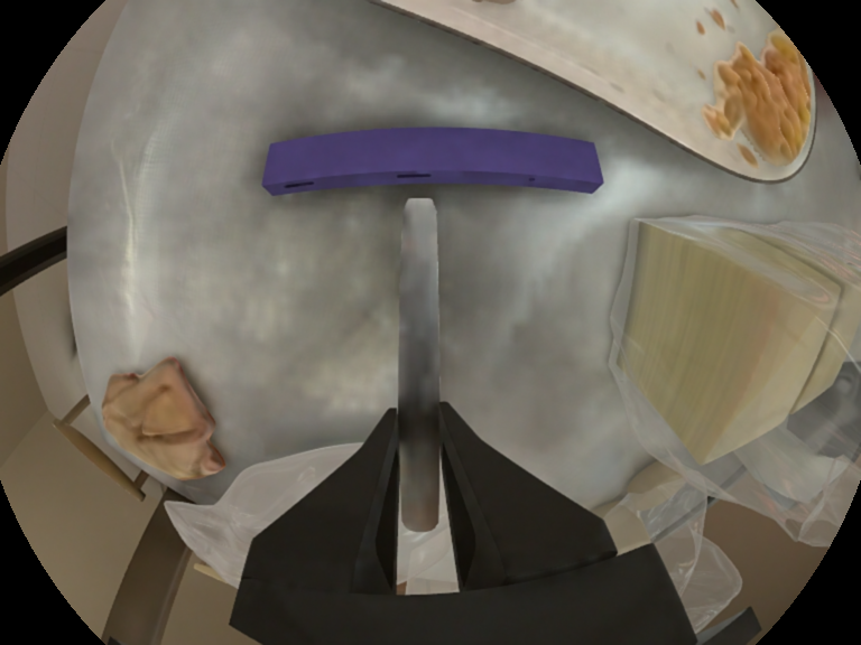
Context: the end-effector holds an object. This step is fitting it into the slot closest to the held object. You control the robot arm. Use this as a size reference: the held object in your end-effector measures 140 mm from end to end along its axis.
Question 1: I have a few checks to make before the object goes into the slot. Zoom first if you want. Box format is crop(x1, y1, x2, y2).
crop(330, 120, 520, 310)
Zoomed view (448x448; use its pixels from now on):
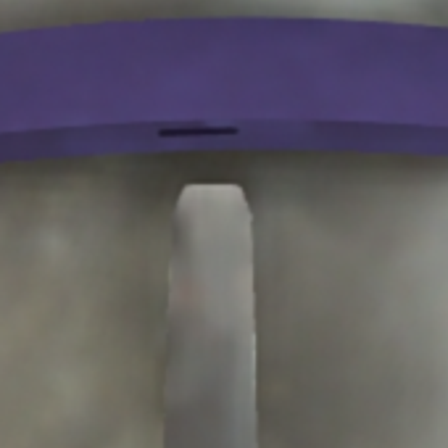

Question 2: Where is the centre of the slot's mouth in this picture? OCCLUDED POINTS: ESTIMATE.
x=197, y=131

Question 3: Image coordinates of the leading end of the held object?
x=212, y=185

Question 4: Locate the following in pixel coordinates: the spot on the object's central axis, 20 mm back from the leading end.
x=210, y=326

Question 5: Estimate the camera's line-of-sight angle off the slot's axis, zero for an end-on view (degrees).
60°

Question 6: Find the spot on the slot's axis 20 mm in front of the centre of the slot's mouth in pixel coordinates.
x=197, y=254

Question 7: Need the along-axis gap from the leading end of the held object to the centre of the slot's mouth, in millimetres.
10.8 mm

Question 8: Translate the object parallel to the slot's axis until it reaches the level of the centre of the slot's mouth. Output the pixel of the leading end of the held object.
x=211, y=120

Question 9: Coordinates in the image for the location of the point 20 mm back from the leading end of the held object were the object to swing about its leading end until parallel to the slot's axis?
x=213, y=321

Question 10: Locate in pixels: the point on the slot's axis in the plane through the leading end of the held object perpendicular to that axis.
x=197, y=195

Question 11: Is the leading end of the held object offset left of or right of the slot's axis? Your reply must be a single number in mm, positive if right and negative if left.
2.1

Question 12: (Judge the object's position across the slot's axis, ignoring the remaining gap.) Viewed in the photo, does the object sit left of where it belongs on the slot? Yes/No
No

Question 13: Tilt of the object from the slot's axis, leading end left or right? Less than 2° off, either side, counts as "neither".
neither

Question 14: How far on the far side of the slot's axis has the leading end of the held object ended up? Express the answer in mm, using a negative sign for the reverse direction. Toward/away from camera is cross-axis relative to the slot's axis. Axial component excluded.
-3.3

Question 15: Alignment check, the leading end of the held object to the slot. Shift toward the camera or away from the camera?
away

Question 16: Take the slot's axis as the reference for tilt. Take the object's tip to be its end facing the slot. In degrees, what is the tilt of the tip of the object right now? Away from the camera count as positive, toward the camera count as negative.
-15°

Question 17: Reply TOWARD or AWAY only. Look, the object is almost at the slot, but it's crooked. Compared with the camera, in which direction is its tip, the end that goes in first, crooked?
TOWARD
